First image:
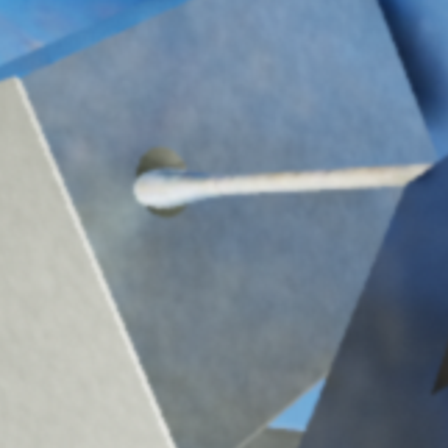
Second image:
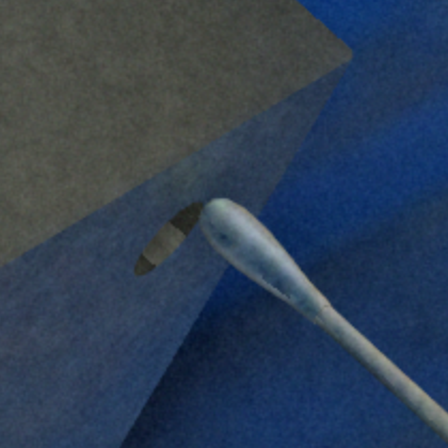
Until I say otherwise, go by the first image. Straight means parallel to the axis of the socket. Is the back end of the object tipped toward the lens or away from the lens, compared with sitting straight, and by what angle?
Toward the lens, 4°
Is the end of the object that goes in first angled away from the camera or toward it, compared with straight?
away
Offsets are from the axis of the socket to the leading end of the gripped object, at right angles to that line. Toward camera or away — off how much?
5 mm toward the camera.
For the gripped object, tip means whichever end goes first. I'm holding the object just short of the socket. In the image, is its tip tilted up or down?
Up
